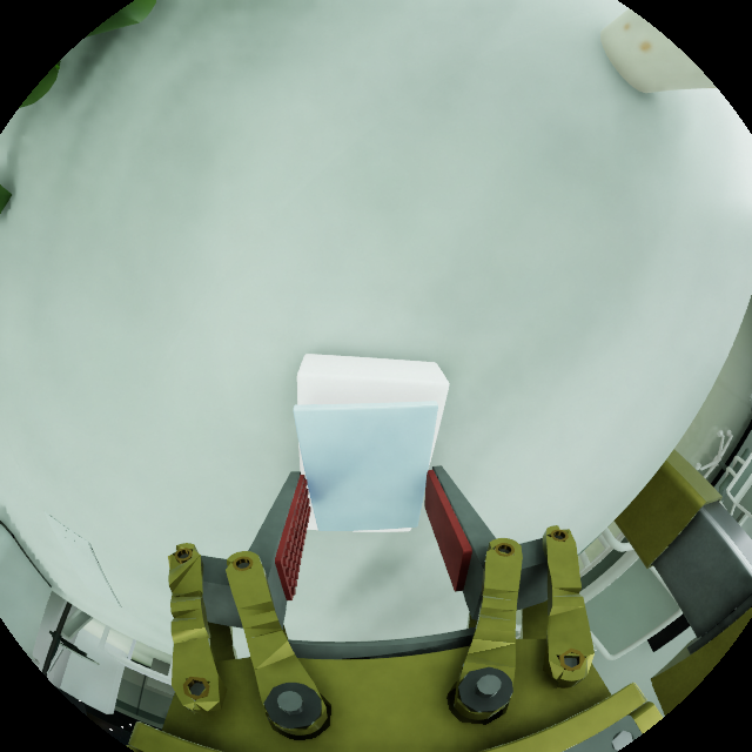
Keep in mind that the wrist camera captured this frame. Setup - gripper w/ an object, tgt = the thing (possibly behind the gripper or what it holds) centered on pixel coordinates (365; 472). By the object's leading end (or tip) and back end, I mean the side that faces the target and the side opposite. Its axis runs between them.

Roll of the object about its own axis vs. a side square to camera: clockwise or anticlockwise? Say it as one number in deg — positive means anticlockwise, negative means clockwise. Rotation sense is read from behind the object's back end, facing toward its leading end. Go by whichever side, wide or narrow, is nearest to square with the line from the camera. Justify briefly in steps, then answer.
Across its leading end, its midline runs from [307, 477] to [425, 473]
Square to the camera, that would run from [307, 479] to [425, 472]
So it's rolled about 2° clockwise
Answer: -2

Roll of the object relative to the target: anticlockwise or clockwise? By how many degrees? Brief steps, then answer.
Across its leading end, its midline runs from [307, 477] to [425, 473]
Matched to the target, that would run from [307, 474] to [424, 477]
So it's rolled about 6° anticlockwise
Answer: 6 degrees anticlockwise

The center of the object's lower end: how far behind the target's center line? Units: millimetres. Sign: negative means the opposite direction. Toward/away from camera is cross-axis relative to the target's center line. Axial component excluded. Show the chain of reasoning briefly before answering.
Leading end at [366, 476], target at [365, 472]
Gap along the axis ≈ 9.9 mm
Pushed straight on, it lands at [365, 463]
Its miss has a component of 9.2 px toward the viewer
Scale that way ≈ 1.47 px/mm
Offset = 9.2 / 1.47 = 6.3 mm
Answer: -6.3

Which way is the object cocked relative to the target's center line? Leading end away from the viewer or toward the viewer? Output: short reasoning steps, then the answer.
If it were straight, the object would be seen about 44° from end-on
It's seen about 48° from end-on
Its back end leans 48 - 44 = 4° away from the viewer, so its leading end points toward the viewer
Answer: toward
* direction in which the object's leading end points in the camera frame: [-0.07, -0.49, 0.87]
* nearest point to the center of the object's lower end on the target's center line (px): [366, 486]
